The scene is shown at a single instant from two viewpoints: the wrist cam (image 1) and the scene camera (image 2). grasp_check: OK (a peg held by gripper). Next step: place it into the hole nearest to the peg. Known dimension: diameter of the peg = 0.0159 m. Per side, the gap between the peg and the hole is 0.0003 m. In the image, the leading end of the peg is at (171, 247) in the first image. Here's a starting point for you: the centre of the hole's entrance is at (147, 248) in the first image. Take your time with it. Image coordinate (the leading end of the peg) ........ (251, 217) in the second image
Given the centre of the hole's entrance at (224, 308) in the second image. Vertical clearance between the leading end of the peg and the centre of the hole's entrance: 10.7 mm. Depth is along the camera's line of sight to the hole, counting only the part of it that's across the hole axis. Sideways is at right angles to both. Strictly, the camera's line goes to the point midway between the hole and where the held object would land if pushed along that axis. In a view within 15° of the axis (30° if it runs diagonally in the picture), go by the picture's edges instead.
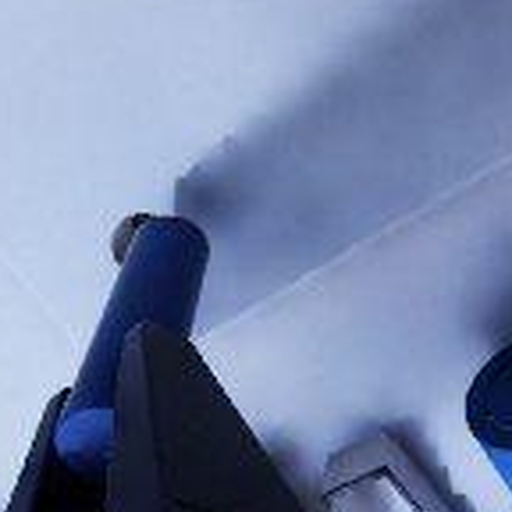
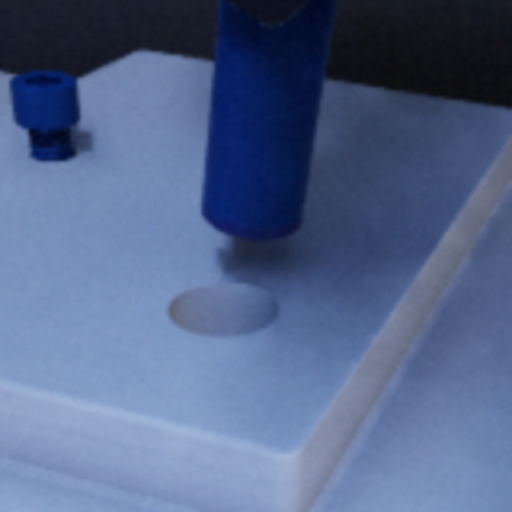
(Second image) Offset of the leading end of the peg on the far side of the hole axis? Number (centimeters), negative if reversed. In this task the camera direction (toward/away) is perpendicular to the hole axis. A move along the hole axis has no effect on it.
0.99

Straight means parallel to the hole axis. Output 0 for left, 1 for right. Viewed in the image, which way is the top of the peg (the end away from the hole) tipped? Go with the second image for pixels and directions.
1

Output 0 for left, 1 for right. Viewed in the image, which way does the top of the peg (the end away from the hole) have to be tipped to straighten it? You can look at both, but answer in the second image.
0

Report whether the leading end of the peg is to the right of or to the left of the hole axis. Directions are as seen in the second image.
right
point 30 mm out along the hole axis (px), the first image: (100, 327)
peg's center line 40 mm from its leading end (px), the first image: (122, 399)
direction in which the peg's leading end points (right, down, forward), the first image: [0.11, -0.39, 0.92]
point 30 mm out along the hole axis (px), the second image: (219, 117)
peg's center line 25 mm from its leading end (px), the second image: (270, 61)
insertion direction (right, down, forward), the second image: [-0.06, 0.85, 0.53]
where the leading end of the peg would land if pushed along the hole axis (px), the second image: (252, 278)
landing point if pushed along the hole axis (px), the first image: (184, 223)
